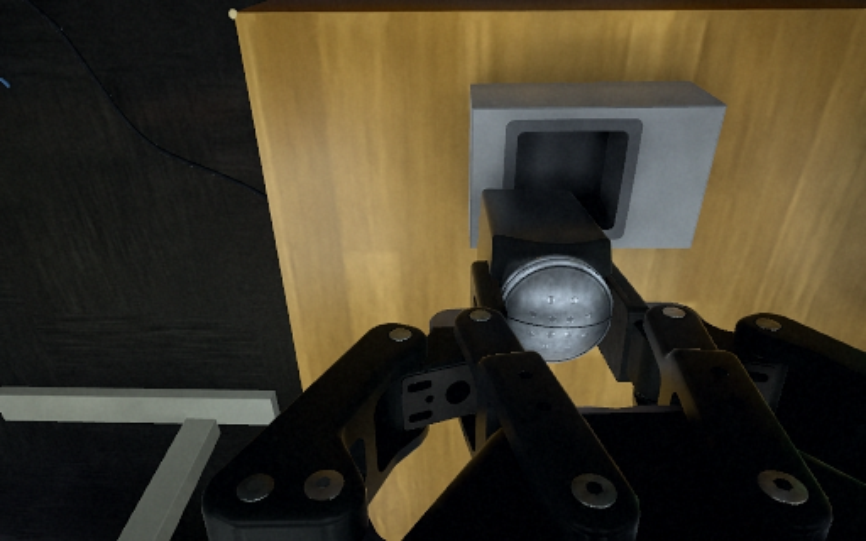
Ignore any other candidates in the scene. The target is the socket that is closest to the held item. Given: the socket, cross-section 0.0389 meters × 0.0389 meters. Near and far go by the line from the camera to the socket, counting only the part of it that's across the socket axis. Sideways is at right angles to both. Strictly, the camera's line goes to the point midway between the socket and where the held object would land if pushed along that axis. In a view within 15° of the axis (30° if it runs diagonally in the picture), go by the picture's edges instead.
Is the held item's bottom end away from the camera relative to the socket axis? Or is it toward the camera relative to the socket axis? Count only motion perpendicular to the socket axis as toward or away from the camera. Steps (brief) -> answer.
Leading end at [522, 231], socket at [567, 183]
Gap along the axis ≈ 6.1 mm
Pushed straight in, it lands at [521, 224]
Its miss has a component of 25.0 px away from the camera
Scale that way ≈ 2.39 px/mm
Offset = 25.0 / 2.39 = 10.5 mm
Final answer: Away
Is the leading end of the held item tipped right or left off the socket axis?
Left
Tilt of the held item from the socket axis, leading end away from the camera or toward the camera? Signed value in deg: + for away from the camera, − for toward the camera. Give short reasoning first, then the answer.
Leading end at [522, 231]
50 mm back along its center line: [545, 290]
If it were straight, that would be at [538, 309]
The difference has a component of 15.7 px toward the camera
At about 2.78 px/mm, that's 15.7 / 2.78 = 5.6 mm
Its rear end leans asin(5.6 / 50) = 6° that way, so its leading end points away from the camera
Final answer: 6
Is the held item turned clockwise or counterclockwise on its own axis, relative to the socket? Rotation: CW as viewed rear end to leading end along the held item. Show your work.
Across its leading end, its midline runs from [478, 230] to [567, 233]
Matched to the socket, that would run from [478, 232] to [567, 231]
So it's rolled about 3° clockwise
Final answer: Clockwise
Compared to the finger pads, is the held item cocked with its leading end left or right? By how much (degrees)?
2° right
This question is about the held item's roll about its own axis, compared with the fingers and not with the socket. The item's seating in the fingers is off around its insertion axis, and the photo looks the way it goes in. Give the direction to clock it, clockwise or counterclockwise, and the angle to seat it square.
counterclockwise, 2°
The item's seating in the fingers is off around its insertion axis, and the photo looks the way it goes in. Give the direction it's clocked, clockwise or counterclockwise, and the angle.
clockwise, 2°
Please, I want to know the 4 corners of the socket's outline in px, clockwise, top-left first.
[517, 131], [630, 130], [613, 230], [511, 230]
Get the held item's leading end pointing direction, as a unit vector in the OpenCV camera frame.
[0.01, -0.41, 0.91]
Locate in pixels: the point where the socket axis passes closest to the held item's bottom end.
[570, 189]
